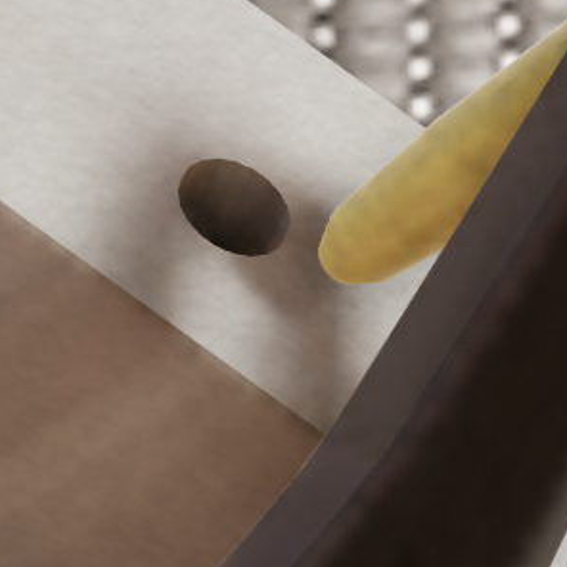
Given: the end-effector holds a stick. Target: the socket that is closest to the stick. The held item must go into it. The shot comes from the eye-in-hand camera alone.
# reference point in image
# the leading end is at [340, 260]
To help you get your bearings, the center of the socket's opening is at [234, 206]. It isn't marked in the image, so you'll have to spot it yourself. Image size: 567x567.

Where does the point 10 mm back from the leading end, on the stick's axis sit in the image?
[422, 201]
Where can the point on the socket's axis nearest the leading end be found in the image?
[264, 149]
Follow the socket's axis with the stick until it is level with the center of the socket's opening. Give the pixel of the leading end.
[308, 315]
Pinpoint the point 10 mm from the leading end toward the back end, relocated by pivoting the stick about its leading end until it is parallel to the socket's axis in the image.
[396, 165]
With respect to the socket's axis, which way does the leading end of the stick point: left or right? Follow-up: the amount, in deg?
left, 12.8°
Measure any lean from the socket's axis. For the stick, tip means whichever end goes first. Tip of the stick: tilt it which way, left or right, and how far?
12.8° to the right
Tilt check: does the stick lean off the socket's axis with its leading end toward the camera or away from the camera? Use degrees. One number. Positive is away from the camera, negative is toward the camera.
6.7
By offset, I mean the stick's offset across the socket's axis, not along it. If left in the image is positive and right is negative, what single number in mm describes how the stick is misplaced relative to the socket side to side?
-7.1 mm
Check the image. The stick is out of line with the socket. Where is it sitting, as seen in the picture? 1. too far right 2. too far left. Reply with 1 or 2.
1
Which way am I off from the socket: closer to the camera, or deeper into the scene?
Closer to the camera.
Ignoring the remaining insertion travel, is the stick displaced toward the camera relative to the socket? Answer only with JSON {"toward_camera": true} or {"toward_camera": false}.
{"toward_camera": true}
